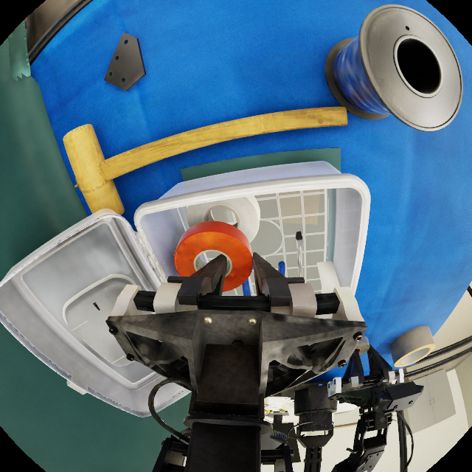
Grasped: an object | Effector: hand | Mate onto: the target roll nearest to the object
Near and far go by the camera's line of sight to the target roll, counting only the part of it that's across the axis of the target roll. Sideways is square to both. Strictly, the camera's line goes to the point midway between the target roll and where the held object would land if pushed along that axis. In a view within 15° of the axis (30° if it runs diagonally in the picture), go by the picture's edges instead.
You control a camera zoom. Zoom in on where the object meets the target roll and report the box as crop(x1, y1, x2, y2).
crop(110, 150, 290, 330)
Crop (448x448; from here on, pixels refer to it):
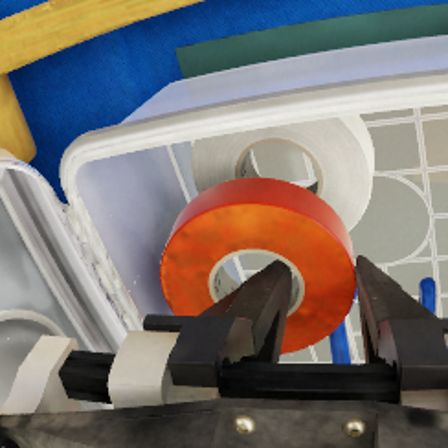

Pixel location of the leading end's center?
(260, 258)

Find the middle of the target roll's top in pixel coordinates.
(278, 178)

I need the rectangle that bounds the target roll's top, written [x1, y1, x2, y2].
[190, 92, 372, 252]

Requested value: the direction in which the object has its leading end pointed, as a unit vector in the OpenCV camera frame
[0.00, -0.52, 0.85]

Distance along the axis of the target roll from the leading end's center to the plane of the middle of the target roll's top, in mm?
17.7 mm

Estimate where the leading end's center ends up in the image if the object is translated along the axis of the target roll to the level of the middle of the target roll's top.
(270, 232)

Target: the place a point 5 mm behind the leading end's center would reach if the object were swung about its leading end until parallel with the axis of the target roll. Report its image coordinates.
(257, 266)

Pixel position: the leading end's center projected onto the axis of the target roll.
(268, 202)

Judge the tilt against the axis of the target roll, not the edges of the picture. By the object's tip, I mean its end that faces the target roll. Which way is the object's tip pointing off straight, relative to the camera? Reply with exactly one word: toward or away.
away

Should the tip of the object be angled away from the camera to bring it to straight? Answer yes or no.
no

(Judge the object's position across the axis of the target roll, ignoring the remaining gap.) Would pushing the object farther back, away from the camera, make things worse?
Yes

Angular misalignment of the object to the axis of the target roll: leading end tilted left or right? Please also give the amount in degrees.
8 degrees left
